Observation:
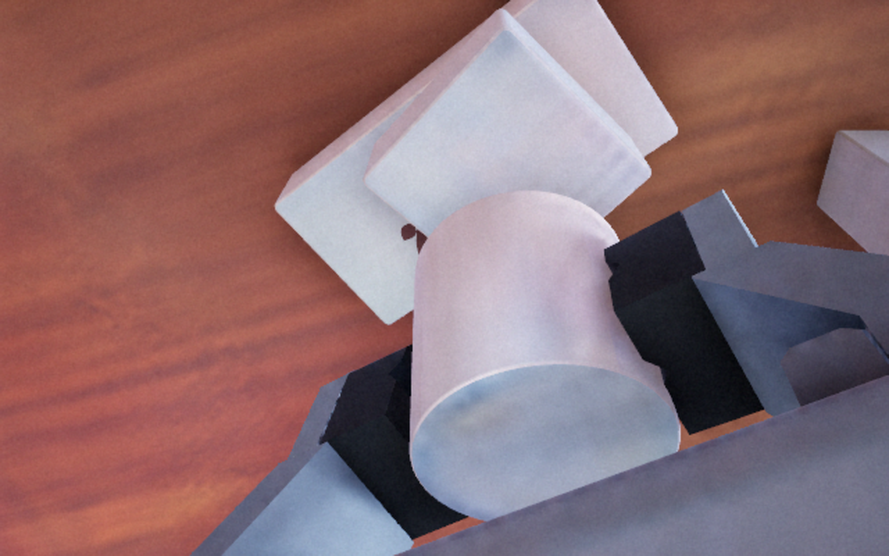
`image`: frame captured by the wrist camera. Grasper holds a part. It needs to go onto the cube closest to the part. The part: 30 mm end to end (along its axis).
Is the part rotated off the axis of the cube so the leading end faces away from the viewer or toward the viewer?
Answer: toward
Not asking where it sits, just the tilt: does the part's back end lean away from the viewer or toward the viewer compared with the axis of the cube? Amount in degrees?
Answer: 11° away
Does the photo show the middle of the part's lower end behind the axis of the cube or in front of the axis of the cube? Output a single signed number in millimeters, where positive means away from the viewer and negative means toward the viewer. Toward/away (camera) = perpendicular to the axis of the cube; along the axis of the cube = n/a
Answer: +11.6
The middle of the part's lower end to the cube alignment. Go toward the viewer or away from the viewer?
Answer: toward
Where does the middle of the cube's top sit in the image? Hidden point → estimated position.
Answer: (506, 178)
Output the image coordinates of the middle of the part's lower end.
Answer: (518, 276)
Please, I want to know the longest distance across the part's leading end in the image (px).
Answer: 209
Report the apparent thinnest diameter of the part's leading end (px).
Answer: 158
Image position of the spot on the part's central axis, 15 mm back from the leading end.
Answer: (529, 355)
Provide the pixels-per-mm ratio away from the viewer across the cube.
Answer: 6.6
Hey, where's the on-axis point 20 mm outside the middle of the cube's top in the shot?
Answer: (515, 241)
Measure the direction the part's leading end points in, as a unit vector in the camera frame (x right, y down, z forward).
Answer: [-0.01, -0.65, 0.76]
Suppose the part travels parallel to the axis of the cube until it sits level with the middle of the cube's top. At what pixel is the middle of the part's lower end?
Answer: (515, 250)
